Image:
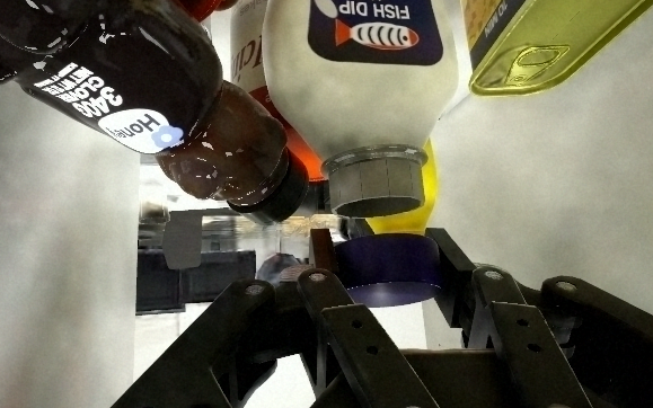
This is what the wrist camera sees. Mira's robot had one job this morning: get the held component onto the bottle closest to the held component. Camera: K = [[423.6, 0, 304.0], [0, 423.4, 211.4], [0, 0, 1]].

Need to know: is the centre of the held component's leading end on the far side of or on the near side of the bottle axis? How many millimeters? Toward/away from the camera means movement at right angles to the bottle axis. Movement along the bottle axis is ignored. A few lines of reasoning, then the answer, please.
Leading end at (381, 251), bottle at (377, 208)
Gap along the axis ≈ 16.1 mm
Pushed straight on, it lands at (377, 210)
Its miss has a component of 1.7 px to the far side
Scale that way ≈ 0.57 px/mm
Offset = 1.7 / 0.57 = 3.0 mm
Answer: Far side, 3.0 mm
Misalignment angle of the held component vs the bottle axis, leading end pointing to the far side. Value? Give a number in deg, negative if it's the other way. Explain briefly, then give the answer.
If it were straight, the held component would be seen about 83° from end-on
It's seen about 71° from end-on
Its rear end leans 83 - 71 = 12° to the near side, so its leading end points to the far side
Answer: +12
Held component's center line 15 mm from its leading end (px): (385, 291)
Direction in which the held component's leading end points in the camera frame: [-0.02, -0.91, 0.42]
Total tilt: 12 degrees
